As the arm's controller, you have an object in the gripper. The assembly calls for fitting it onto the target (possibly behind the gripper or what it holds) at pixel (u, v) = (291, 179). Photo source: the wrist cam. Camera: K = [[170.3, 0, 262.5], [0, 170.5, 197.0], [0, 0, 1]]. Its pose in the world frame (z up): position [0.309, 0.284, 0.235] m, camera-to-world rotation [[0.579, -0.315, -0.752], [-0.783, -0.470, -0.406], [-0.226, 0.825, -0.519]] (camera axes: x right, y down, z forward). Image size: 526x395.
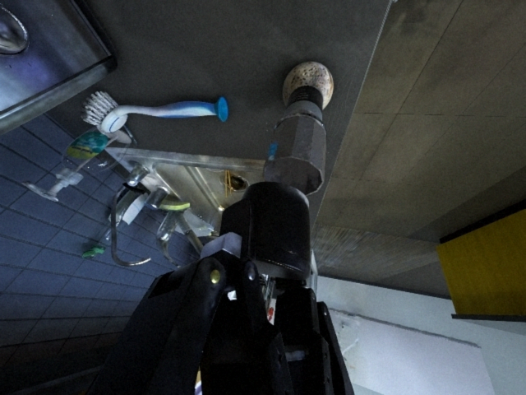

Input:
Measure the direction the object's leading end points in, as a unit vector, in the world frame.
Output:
[0.02, 0.02, -1.00]
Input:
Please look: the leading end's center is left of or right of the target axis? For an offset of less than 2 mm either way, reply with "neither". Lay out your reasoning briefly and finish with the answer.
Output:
Leading end at [276, 200], target at [291, 179]
Gap along the axis ≈ 18.2 mm
Pushed straight on, it lands at [280, 182]
Its miss has a component of 11.0 px left
Scale that way ≈ 1.22 px/mm
Offset = 11.0 / 1.22 = 9.0 mm
=> left
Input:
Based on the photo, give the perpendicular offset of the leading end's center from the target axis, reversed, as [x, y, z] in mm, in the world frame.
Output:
[10.4, -3.6, 0.0]
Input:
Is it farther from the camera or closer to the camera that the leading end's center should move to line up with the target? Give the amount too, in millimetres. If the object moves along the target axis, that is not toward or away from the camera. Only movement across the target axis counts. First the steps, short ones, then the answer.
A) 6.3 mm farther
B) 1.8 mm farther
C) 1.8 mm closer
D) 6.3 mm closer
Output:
Leading end at [276, 200], target at [291, 179]
Gap along the axis ≈ 18.2 mm
Pushed straight on, it lands at [280, 182]
Its miss has a component of 4.8 px farther from the camera
Scale that way ≈ 0.76 px/mm
Offset = 4.8 / 0.76 = 6.3 mm
=> D
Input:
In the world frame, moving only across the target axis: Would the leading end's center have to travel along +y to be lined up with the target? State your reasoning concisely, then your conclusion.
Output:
Move right ≈ 9.0 mm, along [0.59, -0.81, 0.00]
Move farther from the camera ≈ -6.3 mm, along [-0.81, -0.59, 0.00]
y: 9.0 × -0.81 + -6.3 × -0.59 = -3.6 mm
=> no
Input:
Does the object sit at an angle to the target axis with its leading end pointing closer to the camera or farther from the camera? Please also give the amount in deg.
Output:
closer, 1°
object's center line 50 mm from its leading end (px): [261, 266]
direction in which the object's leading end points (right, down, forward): [0.22, -0.84, 0.50]
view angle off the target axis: 51°
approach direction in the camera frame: [0.23, -0.82, 0.52]
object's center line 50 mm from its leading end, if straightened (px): [261, 265]
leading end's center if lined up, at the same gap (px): [288, 198]
